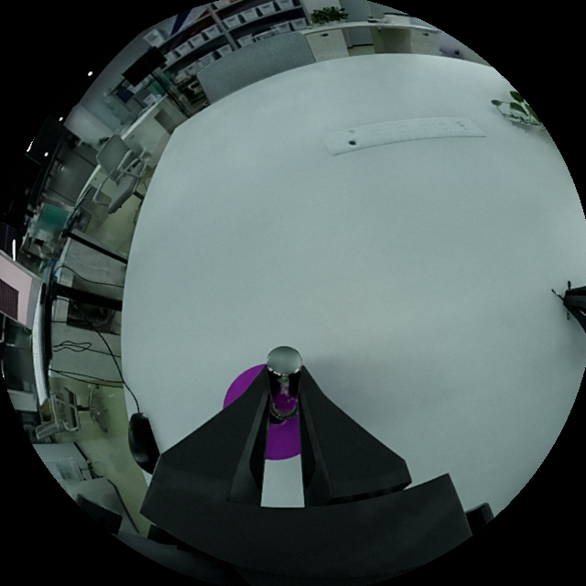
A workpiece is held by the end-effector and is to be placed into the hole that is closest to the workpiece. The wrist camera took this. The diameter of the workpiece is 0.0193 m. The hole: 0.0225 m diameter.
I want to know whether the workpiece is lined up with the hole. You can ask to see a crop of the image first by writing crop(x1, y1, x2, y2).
crop(240, 340, 360, 460)
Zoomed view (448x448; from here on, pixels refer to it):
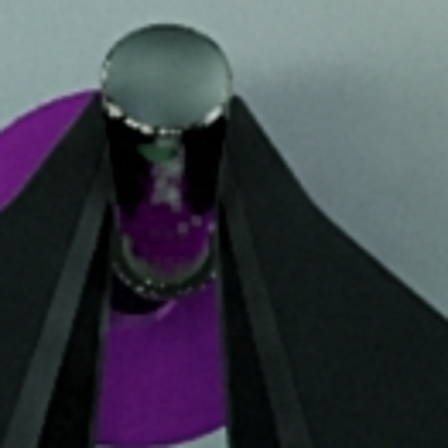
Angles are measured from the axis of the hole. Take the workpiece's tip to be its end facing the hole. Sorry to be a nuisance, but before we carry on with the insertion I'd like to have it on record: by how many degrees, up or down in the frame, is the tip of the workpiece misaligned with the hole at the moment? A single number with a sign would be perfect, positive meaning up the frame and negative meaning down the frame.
-17°
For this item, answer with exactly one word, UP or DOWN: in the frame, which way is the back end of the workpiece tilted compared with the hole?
UP
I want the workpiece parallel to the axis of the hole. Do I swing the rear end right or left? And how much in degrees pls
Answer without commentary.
Left, 1 degree
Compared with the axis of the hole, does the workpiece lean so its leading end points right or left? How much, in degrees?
Left, 1 degree
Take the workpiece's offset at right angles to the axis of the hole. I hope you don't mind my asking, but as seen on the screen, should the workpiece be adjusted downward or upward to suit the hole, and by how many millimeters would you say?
Downward, 3.7 mm
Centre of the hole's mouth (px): (124, 269)
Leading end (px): (165, 251)
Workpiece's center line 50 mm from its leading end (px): (165, 133)
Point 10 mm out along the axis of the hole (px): (119, 271)
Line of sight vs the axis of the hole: 4 degrees
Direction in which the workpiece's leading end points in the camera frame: [-0.04, 0.75, 0.66]
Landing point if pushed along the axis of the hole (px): (165, 251)
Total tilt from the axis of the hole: 17 degrees
